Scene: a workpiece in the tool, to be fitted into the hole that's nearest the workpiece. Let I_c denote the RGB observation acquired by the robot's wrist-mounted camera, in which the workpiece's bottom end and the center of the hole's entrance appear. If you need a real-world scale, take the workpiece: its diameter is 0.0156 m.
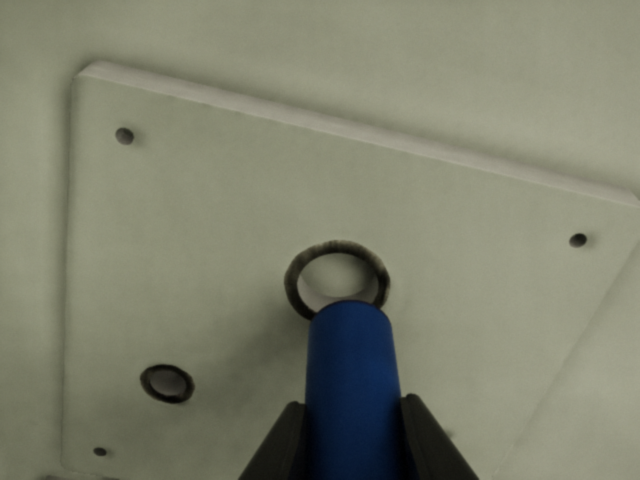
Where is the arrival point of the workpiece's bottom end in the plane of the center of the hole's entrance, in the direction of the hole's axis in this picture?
x=348, y=280
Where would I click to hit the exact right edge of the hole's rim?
x=378, y=286
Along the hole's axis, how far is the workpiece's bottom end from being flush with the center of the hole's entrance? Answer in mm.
16 mm
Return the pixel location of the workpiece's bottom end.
x=350, y=332
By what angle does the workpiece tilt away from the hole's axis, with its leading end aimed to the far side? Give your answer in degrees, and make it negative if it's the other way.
1.1
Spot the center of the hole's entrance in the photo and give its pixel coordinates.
x=337, y=287
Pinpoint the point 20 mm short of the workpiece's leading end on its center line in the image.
x=353, y=412
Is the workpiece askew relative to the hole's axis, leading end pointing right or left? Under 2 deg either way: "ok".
ok
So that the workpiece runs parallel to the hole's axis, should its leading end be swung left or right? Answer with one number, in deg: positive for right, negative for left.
0.6
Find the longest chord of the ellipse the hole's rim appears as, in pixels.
82
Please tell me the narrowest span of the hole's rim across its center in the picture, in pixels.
66
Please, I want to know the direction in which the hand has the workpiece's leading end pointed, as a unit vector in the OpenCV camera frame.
[0.01, -0.51, 0.86]
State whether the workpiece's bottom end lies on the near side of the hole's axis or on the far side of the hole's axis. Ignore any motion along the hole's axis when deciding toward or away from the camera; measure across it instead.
Near side
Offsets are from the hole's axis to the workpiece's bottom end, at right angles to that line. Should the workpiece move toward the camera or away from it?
away
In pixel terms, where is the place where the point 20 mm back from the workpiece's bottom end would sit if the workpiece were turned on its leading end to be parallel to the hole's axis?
x=352, y=414
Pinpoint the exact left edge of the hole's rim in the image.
x=296, y=287
